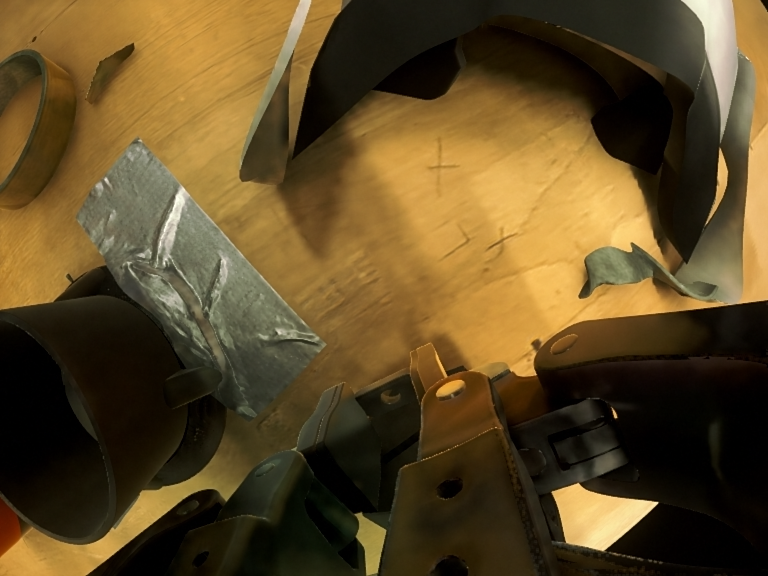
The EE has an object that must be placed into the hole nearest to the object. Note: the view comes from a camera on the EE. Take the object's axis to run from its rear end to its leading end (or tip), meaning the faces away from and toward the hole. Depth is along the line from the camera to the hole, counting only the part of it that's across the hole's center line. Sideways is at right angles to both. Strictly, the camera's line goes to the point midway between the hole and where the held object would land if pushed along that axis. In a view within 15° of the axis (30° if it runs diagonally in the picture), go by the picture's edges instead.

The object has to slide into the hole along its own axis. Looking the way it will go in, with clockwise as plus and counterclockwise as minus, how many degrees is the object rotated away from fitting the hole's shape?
+22°
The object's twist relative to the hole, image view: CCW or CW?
CW
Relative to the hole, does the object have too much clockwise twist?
Yes.
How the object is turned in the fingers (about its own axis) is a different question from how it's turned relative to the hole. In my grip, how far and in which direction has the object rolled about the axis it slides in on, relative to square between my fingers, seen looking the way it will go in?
13° clockwise
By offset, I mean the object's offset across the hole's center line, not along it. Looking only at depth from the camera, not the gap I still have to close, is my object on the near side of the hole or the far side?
It's on the far side.
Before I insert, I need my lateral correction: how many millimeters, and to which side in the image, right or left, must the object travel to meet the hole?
3.9 mm, left
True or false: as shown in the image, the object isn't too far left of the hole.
True
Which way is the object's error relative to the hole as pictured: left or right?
Right
